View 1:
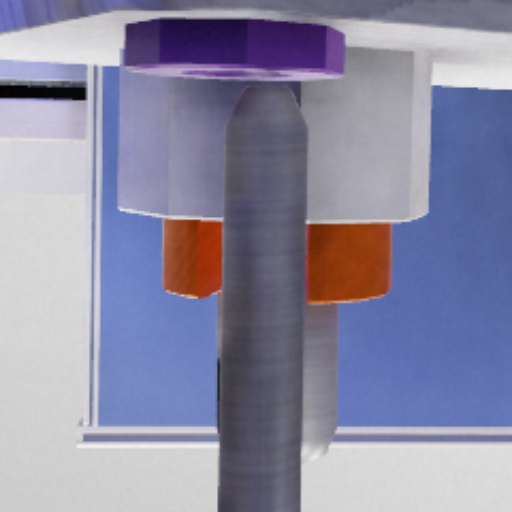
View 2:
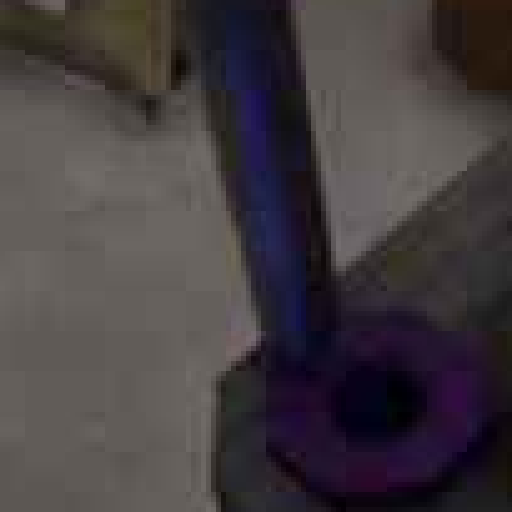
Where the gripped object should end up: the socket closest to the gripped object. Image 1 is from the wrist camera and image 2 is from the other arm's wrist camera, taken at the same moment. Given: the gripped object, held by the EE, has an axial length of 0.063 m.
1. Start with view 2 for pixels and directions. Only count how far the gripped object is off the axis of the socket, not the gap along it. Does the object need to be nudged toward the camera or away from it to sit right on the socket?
Toward it
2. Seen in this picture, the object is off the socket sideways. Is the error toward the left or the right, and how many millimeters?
Toward the left, 5.2 mm
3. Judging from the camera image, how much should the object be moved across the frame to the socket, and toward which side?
5.2 mm toward the right
